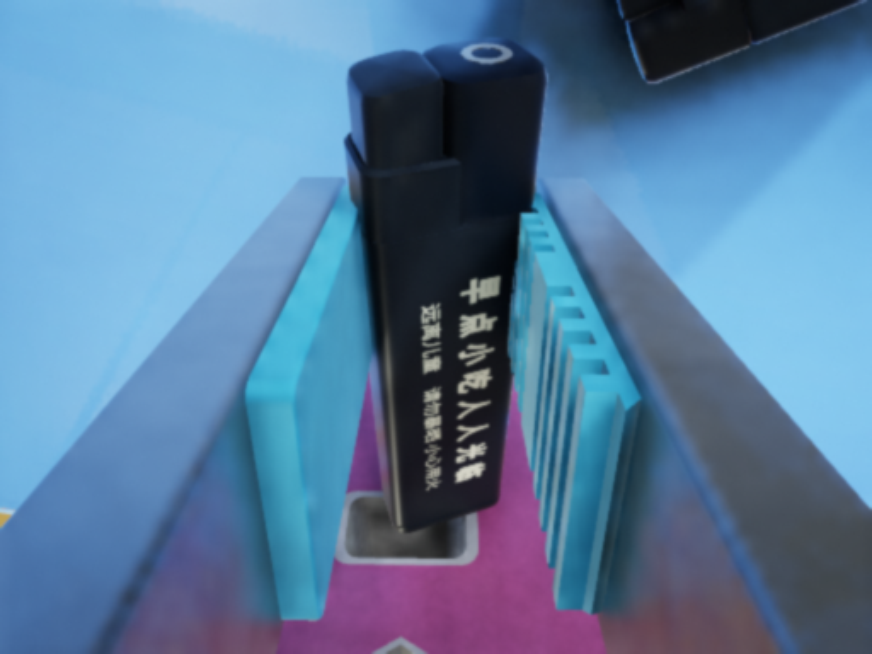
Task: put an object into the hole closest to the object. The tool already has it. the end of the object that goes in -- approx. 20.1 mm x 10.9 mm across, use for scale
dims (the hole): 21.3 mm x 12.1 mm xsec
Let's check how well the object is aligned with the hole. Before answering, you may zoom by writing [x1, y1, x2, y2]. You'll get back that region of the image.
[170, 130, 660, 620]
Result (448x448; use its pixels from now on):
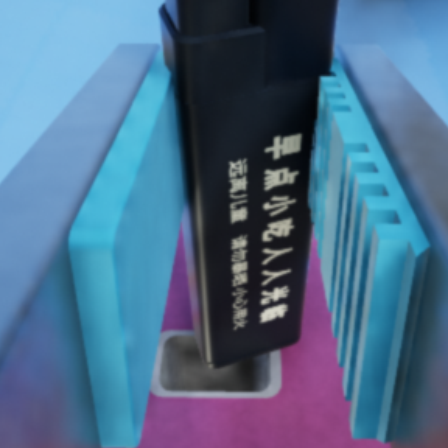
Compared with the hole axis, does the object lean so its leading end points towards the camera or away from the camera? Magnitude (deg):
away, 1°
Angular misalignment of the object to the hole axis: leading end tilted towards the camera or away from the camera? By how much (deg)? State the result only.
away, 1°
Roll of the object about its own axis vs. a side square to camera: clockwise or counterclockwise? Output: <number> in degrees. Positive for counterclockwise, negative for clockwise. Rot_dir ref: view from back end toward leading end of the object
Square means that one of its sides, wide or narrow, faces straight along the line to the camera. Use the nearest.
+19
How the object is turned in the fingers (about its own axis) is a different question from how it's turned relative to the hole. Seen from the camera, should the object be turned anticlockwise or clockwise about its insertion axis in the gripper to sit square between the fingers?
Clockwise
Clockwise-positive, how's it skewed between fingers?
-19°
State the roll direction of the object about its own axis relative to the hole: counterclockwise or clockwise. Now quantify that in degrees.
counterclockwise, 20°
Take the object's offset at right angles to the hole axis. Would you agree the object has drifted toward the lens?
No
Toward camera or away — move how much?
4.9 mm toward the camera.
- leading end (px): [247, 335]
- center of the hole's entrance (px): [215, 362]
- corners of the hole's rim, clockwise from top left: [164, 335], [269, 336], [271, 392], [157, 391]
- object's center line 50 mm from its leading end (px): [247, 140]
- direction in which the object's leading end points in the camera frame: [0.01, 0.73, 0.68]
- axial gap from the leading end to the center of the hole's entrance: 1.3 mm
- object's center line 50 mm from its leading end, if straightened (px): [247, 136]
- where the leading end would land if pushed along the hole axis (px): [247, 339]
